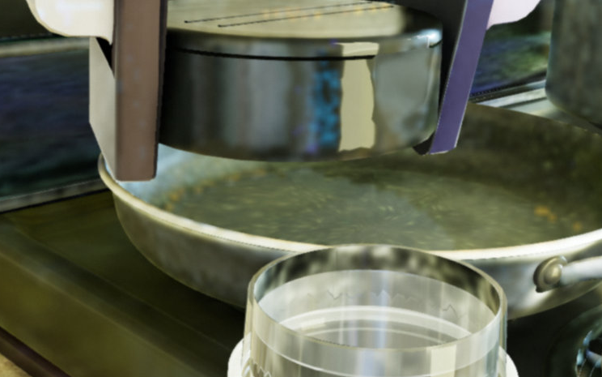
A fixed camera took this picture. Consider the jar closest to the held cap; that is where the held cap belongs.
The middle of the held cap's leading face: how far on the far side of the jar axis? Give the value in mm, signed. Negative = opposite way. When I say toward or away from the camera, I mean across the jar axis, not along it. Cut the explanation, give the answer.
6.7

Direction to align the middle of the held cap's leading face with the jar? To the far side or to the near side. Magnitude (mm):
Near side, 6.7 mm

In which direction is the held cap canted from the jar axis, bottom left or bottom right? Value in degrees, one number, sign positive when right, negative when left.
0
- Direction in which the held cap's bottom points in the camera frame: [-0.04, 0.94, 0.34]

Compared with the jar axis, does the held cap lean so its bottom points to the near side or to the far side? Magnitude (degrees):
0°
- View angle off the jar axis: 66°
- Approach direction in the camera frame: [-0.04, 0.94, 0.33]
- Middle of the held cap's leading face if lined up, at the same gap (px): (385, 133)
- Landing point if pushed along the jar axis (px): (284, 273)
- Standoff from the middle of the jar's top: 30.4 mm
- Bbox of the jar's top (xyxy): [246, 243, 507, 352]
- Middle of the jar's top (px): (377, 291)
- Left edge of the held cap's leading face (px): (136, 115)
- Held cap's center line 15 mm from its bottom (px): (287, 37)
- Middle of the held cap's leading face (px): (287, 120)
